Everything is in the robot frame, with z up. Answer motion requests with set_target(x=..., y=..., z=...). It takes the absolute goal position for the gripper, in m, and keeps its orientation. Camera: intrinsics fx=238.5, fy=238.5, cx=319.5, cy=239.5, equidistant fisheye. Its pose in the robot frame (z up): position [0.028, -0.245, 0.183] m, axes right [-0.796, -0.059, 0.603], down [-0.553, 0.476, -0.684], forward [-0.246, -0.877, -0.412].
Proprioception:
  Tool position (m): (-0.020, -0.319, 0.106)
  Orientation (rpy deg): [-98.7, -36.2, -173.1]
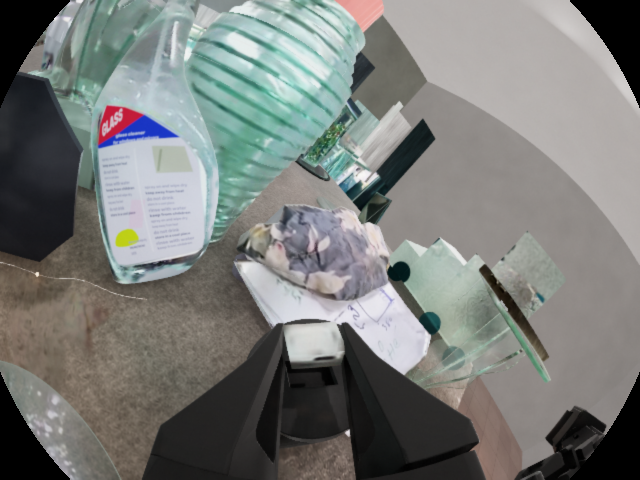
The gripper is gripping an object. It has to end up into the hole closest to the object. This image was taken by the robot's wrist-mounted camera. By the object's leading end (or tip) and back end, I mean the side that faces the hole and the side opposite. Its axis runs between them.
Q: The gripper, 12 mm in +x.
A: set_target(x=-0.008, y=-0.319, z=0.106)

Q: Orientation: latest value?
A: [-98.7, -36.2, -173.1]

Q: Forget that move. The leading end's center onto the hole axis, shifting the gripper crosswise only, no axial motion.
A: set_target(x=-0.019, y=-0.316, z=0.105)
